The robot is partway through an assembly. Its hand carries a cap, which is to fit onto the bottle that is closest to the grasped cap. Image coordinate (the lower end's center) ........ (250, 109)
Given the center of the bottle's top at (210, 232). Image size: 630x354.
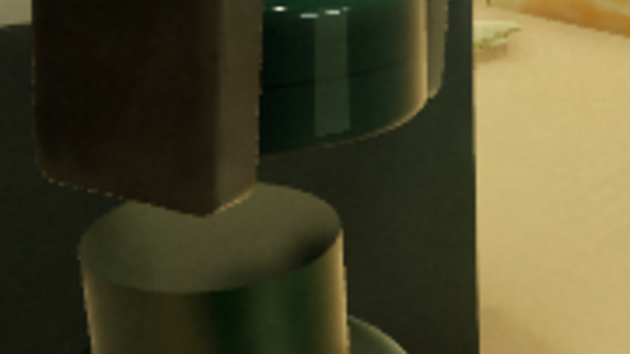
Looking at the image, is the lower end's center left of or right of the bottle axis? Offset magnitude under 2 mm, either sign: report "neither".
Right
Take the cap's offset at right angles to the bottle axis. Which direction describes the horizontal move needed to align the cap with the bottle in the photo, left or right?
Left
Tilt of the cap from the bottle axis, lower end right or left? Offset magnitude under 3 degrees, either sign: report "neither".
neither
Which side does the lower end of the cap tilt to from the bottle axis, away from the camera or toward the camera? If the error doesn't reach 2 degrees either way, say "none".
Toward
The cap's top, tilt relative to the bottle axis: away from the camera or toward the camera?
Away
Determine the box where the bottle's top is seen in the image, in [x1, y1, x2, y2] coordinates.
[78, 182, 339, 292]
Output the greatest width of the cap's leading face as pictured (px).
354
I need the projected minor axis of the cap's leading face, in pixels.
86
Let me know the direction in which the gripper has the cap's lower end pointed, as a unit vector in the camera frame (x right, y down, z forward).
[0.05, 0.96, 0.27]
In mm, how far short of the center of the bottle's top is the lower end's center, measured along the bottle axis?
15 mm
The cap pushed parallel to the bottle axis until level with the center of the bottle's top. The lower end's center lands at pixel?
(261, 234)
